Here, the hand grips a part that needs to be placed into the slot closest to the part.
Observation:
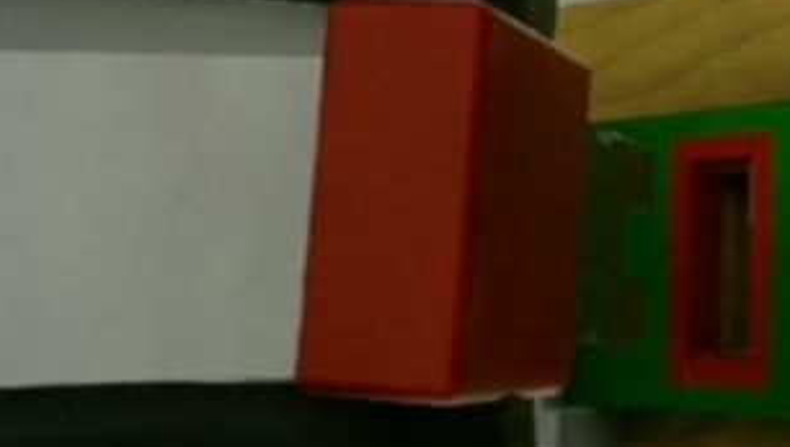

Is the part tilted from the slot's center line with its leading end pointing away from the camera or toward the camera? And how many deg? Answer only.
Away, 27°
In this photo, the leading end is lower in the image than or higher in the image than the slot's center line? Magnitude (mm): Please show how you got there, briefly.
Leading end at (632, 248), slot at (718, 258)
Gap along the axis ≈ 12.1 mm
Pushed straight in, it lands at (721, 257)
Its miss has a component of 1.3 px up in the image
Scale that way ≈ 11.0 px/mm
Offset = 1.3 / 11.0 = 0.1 mm
So: Higher, 0.1 mm
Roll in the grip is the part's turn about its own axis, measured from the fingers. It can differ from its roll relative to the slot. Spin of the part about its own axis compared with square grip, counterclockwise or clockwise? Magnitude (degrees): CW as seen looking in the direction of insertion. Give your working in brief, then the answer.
Across its leading end, its midline runs from (627, 333) to (637, 165)
Square in the fingers, that would run from (629, 333) to (635, 165)
So it's rolled about 2° clockwise
So: Clockwise, 2°
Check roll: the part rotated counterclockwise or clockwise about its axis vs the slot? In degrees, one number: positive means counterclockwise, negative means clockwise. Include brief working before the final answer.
Across its leading end, its midline runs from (627, 333) to (637, 165)
Matched to the slot, that would run from (631, 333) to (633, 165)
So it's rolled about 3° clockwise
So: -3
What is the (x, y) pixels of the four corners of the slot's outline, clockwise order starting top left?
(692, 165), (747, 160), (745, 355), (689, 354)
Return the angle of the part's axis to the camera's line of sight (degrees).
15°
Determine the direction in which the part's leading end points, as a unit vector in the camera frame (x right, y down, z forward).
[0.24, 0.14, 0.96]
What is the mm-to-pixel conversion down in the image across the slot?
11.0
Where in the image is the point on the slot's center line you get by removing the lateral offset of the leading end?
(629, 249)
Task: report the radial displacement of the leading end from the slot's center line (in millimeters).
0.3 mm
